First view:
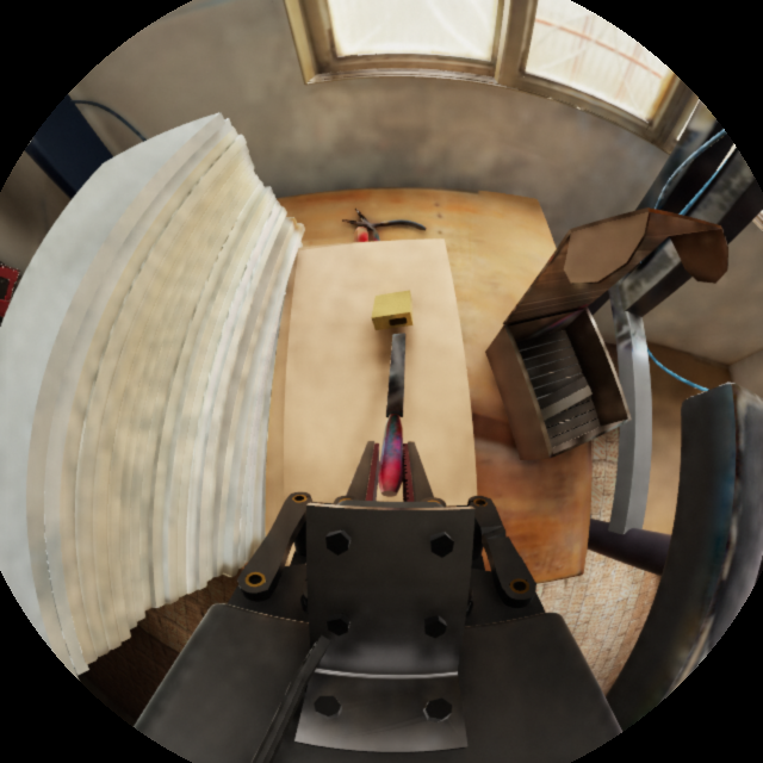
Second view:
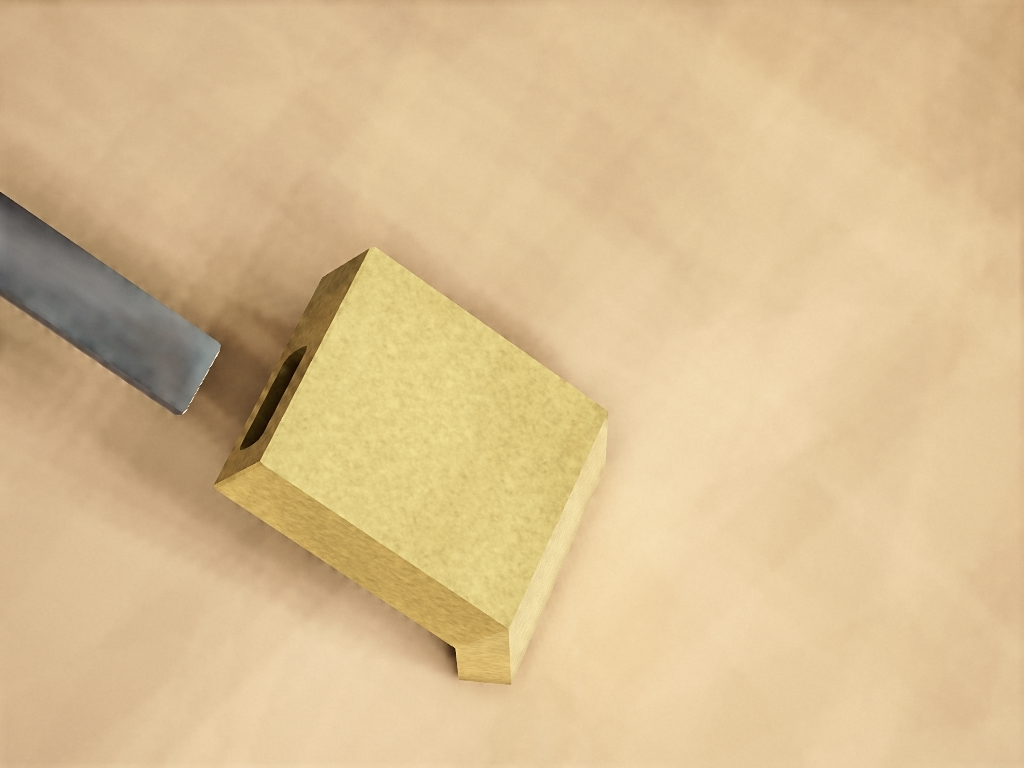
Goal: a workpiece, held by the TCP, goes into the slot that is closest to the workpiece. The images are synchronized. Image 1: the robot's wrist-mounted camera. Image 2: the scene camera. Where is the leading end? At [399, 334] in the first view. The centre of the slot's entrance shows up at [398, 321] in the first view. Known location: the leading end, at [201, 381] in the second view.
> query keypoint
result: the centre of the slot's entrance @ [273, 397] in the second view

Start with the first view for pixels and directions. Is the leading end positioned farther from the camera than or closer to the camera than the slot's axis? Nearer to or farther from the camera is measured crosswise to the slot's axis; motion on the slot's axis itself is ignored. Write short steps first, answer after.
The first view: leading end at [399, 334], slot at [398, 321]
The second view: leading end at [201, 381], slot at [273, 397]
Let g be the gap along the axis, d the offset away from the first view's camera, and s the offset to the right in the first view
s ≈ 1.8 mm
In the first view it looks 12.6 mm out along the axis: 0.56 g + 0.83 d = 12.6
In the second view it looks 10.0 mm out along the axis: 0.97 g + 0.24 d - 0.05 s = 10.0
Solving: g = 8.0 mm, d = 9.8 mm
Final answer: Farther

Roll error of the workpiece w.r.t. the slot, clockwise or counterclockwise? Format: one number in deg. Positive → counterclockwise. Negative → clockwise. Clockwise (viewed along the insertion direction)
-3

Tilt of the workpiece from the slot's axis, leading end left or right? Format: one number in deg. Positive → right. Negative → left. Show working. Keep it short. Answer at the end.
Leading end at [399, 334]
50 mm back along its center line: [397, 369]
If it were straight, that would be at [397, 369]
The difference has a component of 0.2 px left
At about 1.17 px/mm, that's 0.2 / 1.17 = 0.2 mm
Its back end leans asin(0.2 / 50) = 0° that way
Final answer: 0
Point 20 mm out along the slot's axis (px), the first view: [397, 333]
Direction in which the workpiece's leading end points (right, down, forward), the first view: [0.08, -0.71, 0.70]
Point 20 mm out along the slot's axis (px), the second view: [160, 321]
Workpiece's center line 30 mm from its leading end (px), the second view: [32, 266]
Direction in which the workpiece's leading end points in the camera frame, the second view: [0.78, 0.55, 0.31]
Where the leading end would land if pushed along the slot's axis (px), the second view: [245, 411]
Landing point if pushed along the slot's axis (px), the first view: [399, 329]

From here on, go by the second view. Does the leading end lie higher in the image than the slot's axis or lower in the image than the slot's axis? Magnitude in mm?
Lower, 3.9 mm

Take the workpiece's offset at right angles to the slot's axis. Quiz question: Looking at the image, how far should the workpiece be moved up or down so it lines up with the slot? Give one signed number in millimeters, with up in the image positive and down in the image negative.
+3.9 mm
